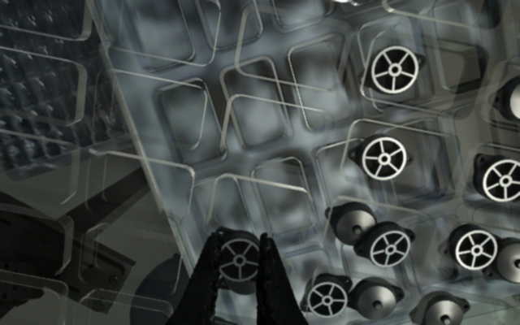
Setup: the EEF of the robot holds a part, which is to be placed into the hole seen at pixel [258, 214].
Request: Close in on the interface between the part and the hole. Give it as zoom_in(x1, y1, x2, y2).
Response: zoom_in(100, 45, 380, 325)
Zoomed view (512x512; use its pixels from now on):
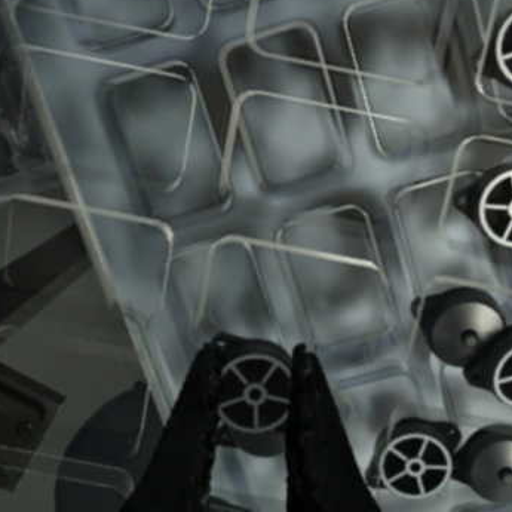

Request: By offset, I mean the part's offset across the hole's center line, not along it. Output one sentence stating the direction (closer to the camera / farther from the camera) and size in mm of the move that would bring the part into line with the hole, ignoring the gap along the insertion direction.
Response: Move it 13.9 mm closer to the camera.

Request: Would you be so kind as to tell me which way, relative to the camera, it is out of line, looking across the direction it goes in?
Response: Away from the camera

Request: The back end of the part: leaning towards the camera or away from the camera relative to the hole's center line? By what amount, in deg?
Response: 2° towards

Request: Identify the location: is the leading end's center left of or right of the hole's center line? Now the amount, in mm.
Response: 5.7 mm left
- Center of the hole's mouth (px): (290, 309)
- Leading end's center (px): (254, 380)
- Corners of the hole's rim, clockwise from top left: (207, 235), (395, 271), (369, 381), (188, 346)
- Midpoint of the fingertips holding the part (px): (256, 361)
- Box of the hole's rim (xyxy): [188, 235, 395, 381]
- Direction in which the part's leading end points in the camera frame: [-0.08, -0.18, 0.98]
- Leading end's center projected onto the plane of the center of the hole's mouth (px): (257, 363)
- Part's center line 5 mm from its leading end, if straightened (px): (252, 391)
